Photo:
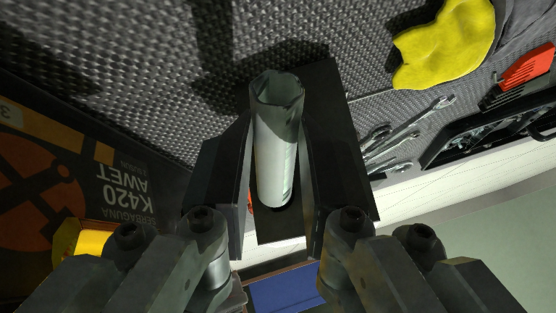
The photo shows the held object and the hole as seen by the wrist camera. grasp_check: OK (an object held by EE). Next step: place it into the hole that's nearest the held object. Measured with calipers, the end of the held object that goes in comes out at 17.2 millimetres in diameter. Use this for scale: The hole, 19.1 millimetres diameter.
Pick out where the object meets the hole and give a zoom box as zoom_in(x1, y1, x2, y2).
zoom_in(190, 100, 340, 250)
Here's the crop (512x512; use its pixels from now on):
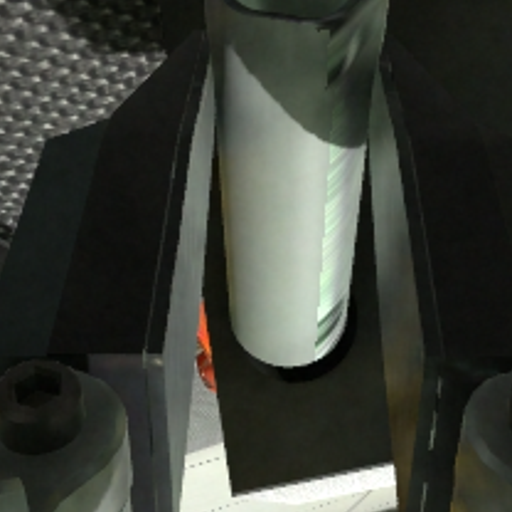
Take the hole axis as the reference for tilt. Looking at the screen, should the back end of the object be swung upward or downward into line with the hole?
downward
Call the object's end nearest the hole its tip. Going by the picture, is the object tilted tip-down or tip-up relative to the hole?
tip-down
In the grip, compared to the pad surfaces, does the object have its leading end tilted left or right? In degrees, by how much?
Right, 1 degree
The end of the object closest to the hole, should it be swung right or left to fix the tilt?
It should be swung right.
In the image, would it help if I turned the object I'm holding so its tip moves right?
Yes
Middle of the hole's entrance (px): (296, 320)
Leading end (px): (288, 316)
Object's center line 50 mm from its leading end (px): (292, 107)
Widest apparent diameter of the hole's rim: 125 px
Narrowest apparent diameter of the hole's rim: 118 px
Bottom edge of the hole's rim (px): (296, 382)
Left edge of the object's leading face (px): (230, 312)
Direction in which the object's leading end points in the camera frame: [-0.02, 0.56, 0.83]
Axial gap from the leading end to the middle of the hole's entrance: 5.3 mm
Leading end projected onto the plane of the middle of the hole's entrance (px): (296, 322)
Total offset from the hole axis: 0.4 mm
